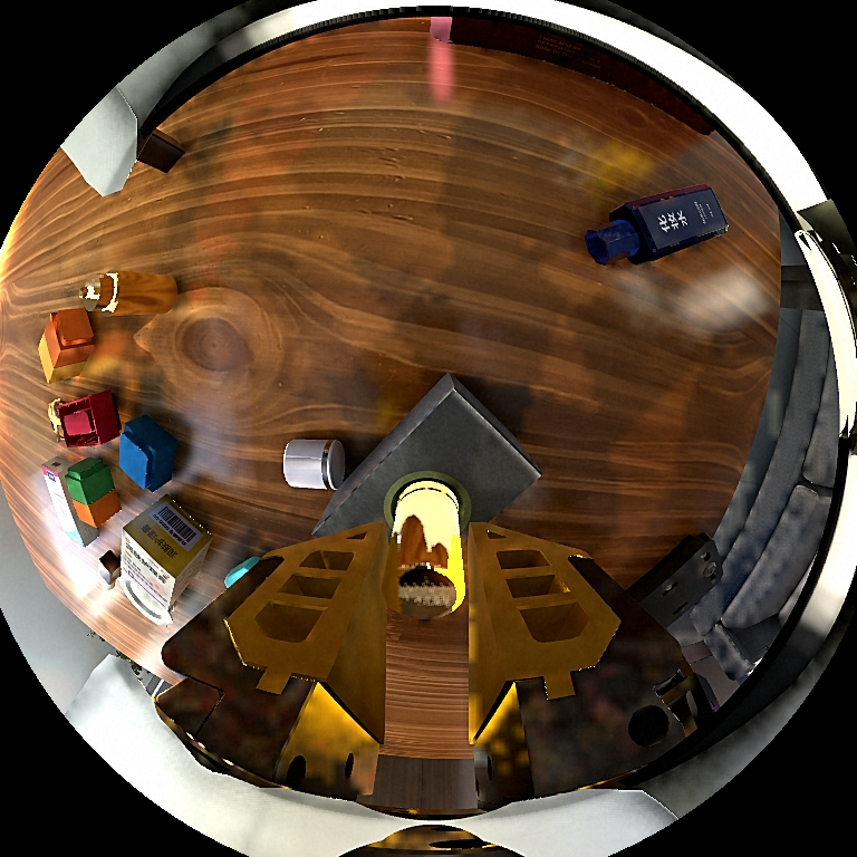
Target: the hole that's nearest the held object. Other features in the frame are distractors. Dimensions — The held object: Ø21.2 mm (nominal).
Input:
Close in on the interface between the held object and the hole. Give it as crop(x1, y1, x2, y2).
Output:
crop(330, 390, 570, 630)
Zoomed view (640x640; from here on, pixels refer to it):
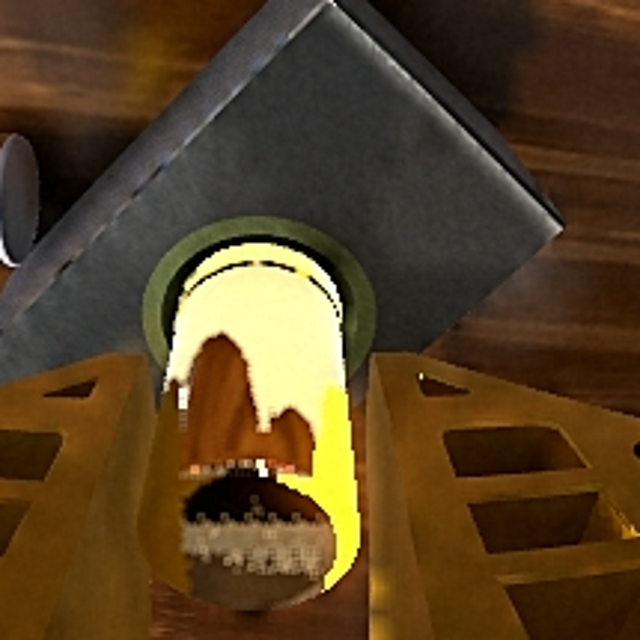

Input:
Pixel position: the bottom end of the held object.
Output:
(259, 314)

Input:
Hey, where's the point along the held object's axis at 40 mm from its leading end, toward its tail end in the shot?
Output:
(249, 539)

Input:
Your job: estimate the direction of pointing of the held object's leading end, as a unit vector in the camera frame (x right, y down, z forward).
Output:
[0.02, -0.31, 0.95]

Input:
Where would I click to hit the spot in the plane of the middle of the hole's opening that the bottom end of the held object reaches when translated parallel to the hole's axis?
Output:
(259, 309)

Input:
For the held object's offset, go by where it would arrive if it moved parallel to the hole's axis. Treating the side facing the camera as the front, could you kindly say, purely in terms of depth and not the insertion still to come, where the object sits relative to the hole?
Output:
In front of it

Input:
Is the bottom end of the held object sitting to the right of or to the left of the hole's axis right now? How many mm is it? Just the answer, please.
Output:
0.0 mm
